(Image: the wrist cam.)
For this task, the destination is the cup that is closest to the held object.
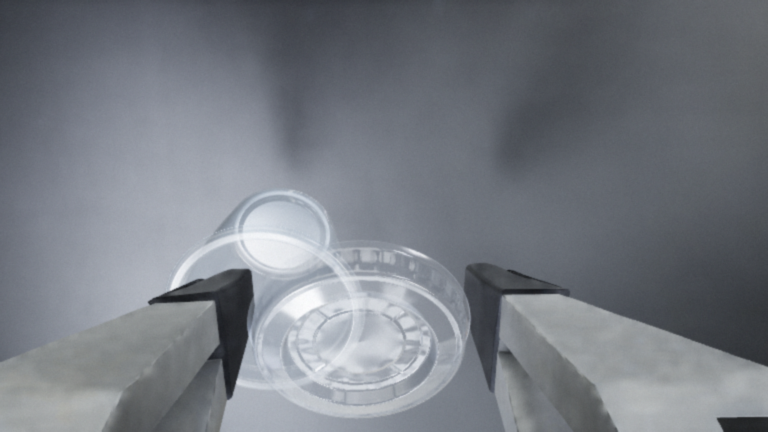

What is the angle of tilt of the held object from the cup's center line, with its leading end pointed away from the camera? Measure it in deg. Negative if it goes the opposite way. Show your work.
Leading end at (359, 326)
10 mm back along its center line: (360, 362)
If it were straight, that would be at (358, 357)
The difference has a component of 5.8 px away from the camera
At about 3.94 px/mm, that's 5.8 / 3.94 = 1.5 mm
Its tail end leans asin(1.5 / 10) = 9° that way, so its leading end points toward the camera
So: -9
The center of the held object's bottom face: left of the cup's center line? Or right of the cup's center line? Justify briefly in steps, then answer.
Leading end at (359, 326), cup at (264, 315)
Gap along the axis ≈ 4.4 mm
Pushed straight on, it lands at (359, 314)
Its miss has a component of 94.1 px right
Scale that way ≈ 4.63 px/mm
Offset = 94.1 / 4.63 = 20.3 mm
So: Right
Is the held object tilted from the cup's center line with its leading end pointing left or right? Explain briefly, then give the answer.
Leading end at (359, 326)
10 mm back along its center line: (360, 362)
If it were straight, that would be at (358, 357)
The difference has a component of 2.2 px right
At about 4.97 px/mm, that's 2.2 / 4.97 = 0.4 mm
Its tail end leans asin(0.4 / 10) = 2° that way, so its leading end points left
So: Left
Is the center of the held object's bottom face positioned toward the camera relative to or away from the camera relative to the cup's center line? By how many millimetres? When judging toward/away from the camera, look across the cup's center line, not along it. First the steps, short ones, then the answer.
Leading end at (359, 326), cup at (264, 315)
Gap along the axis ≈ 4.4 mm
Pushed straight on, it lands at (359, 314)
Its miss has a component of 11.0 px toward the camera
Scale that way ≈ 3.76 px/mm
Offset = 11.0 / 3.76 = 2.9 mm
So: Toward, 2.9 mm
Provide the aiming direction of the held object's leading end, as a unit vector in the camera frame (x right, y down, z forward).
[-0.04, -0.61, 0.79]
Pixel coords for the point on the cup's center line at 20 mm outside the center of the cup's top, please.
(252, 376)
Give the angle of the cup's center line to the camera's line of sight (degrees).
37°
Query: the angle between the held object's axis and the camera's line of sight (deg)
46°
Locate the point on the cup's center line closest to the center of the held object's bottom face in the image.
(262, 327)
